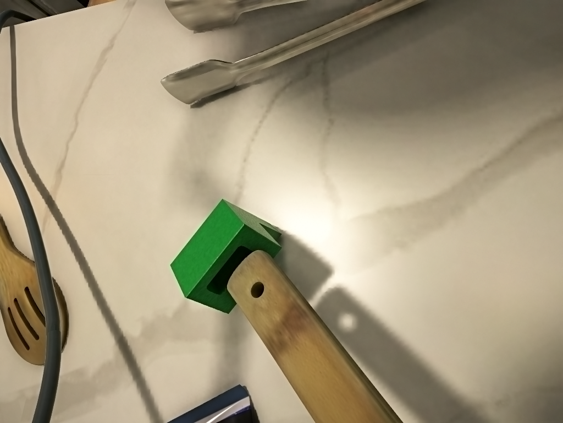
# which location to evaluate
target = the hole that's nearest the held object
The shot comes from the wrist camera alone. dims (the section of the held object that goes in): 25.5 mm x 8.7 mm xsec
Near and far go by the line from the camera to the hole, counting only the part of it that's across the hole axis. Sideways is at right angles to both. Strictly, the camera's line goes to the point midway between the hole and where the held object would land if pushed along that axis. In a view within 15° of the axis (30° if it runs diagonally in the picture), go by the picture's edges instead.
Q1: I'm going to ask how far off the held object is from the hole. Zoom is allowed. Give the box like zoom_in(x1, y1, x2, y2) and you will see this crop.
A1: zoom_in(140, 163, 400, 423)
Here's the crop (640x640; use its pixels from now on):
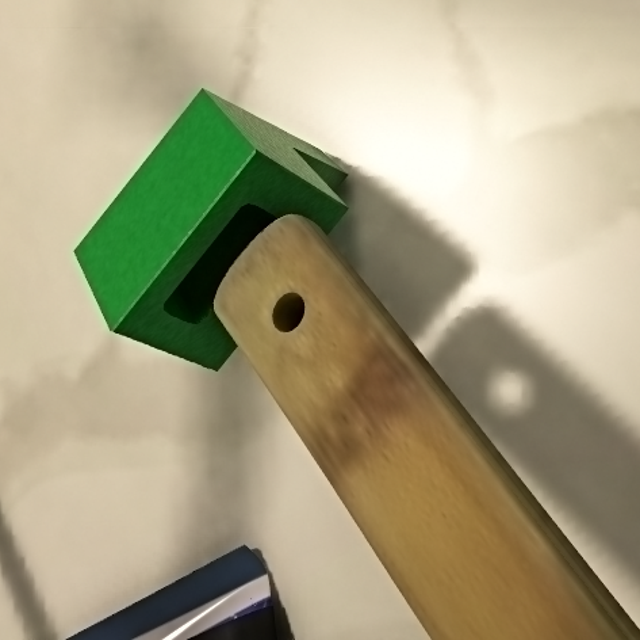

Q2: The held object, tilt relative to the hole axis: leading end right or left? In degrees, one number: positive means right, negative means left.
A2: 0

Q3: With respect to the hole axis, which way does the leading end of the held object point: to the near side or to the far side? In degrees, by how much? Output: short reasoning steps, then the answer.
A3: If it were straight, the held object would be seen about 43° from end-on
It's seen about 49° from end-on
Its rear end leans 49 - 43 = 6° to the far side, so its leading end points to the near side
So: 6° to the near side
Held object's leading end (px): (254, 254)
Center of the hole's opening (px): (222, 265)
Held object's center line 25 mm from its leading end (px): (317, 340)
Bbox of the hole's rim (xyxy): [158, 199, 284, 327]
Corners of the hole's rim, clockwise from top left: (246, 199), (284, 221), (198, 327), (158, 310)
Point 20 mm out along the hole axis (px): (263, 327)
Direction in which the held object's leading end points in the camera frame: [-0.52, -0.51, 0.69]
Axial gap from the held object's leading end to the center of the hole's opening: 2.6 mm
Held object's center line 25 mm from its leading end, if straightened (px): (311, 332)
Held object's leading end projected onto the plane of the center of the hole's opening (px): (249, 247)
